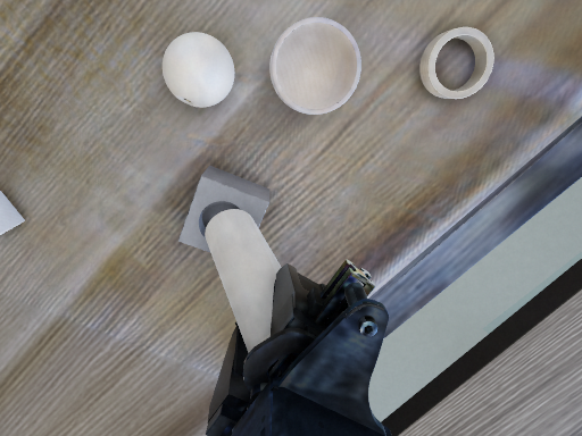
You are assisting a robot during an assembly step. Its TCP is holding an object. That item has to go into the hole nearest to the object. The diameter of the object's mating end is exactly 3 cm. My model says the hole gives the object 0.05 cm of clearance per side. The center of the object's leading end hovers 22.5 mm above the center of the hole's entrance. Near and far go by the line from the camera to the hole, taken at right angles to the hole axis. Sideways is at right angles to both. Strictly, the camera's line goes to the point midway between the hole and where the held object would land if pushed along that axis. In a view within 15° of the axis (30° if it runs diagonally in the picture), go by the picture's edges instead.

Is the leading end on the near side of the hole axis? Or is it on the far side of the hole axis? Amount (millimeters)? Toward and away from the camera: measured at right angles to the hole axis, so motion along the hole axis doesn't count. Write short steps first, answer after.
Leading end at (230, 230), hole at (222, 224)
Gap along the axis ≈ 22.5 mm
Pushed straight in, it lands at (234, 218)
Its miss has a component of 8.7 px to the near side
Scale that way ≈ 1.45 px/mm
Offset = 8.7 / 1.45 = 6.0 mm
Answer: Near side, 6.0 mm
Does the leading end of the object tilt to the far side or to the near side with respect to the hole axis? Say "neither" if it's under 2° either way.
Near side
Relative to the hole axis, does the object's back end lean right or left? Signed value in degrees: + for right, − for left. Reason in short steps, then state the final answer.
Leading end at (230, 230)
50 mm back along its center line: (256, 285)
If it were straight, that would be at (219, 268)
The difference has a component of 41.4 px right
At about 2.08 px/mm, that's 41.4 / 2.08 = 19.9 mm
Its back end leans asin(19.9 / 50) = 23° that way, so its leading end points left
Answer: +23
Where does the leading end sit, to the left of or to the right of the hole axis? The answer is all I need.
Right
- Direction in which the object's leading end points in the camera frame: [-0.38, -0.51, 0.77]
